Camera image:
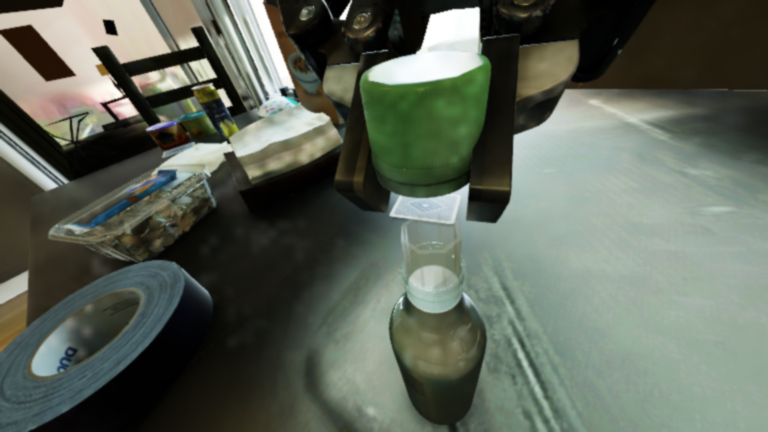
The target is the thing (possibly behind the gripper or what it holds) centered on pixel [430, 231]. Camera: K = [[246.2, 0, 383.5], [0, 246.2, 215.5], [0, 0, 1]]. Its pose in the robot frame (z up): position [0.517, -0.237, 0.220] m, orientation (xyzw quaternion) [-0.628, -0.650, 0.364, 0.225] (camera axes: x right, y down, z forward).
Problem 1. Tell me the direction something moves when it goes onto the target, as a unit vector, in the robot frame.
[0.00, 0.00, -1.00]
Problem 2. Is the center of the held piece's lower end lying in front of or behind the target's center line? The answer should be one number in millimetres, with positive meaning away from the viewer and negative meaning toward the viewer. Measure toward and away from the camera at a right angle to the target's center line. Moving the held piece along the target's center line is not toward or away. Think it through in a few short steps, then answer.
Leading end at (424, 167), target at (430, 231)
Gap along the axis ≈ 26.1 mm
Pushed straight on, it lands at (429, 239)
Its miss has a component of 7.9 px toward the viewer
Scale that way ≈ 2.18 px/mm
Offset = 7.9 / 2.18 = 3.6 mm
Answer: -3.6
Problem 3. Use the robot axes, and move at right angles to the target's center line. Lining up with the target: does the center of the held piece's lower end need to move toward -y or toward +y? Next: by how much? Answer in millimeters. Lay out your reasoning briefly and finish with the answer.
Move to the right ≈ 0.4 mm, along [-0.02, 1.00, 0.00]
Move away from the viewer ≈ 3.6 mm, along [-1.00, -0.02, 0.00]
y: 0.4 × 1.0 + 3.6 × -0.02 = 0.3 mm
Answer: 0.3 mm +y
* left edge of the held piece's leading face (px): (376, 171)
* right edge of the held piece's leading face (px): (476, 163)
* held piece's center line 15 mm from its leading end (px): (423, 107)
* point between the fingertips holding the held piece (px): (419, 208)
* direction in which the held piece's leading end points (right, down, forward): [0.14, 0.72, 0.68]
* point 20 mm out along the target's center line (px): (427, 180)
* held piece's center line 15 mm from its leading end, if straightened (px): (420, 106)
